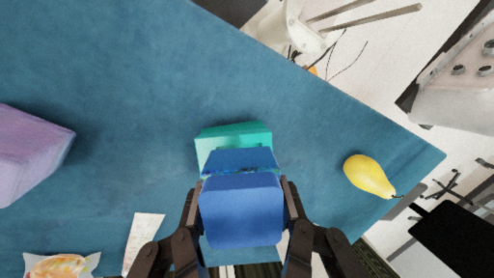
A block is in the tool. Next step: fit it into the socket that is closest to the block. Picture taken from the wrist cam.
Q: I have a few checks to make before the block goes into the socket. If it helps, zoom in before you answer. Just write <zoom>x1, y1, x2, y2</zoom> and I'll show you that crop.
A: <zoom>160, 100, 300, 240</zoom>
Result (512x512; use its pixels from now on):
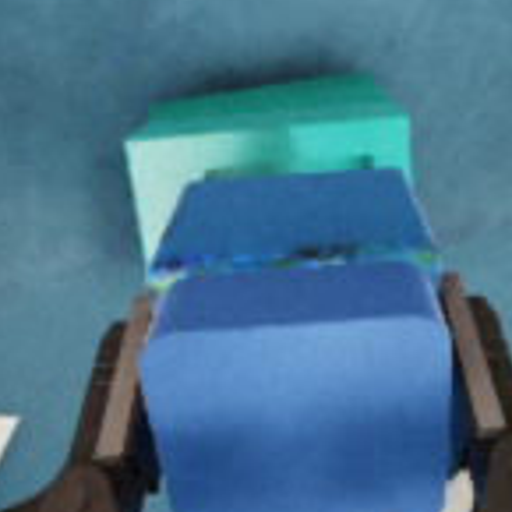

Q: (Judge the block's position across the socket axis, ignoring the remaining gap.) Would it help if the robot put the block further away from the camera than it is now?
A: Yes

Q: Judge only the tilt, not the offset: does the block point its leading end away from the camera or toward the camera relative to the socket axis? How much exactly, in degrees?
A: toward, 8.4°

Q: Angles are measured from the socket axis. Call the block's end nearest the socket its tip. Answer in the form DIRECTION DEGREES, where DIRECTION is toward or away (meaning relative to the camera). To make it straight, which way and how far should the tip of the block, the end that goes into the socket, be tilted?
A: away 8.4
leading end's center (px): (301, 267)
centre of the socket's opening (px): (297, 242)
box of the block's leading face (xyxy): [181, 165, 405, 356]
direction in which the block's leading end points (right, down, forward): [-0.04, -0.37, 0.93]

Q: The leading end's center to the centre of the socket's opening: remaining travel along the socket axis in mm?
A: Can't tell exactly at this size: about 24 to 46 mm. A closer look would help.
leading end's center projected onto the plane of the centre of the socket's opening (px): (299, 219)
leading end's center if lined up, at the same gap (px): (298, 294)
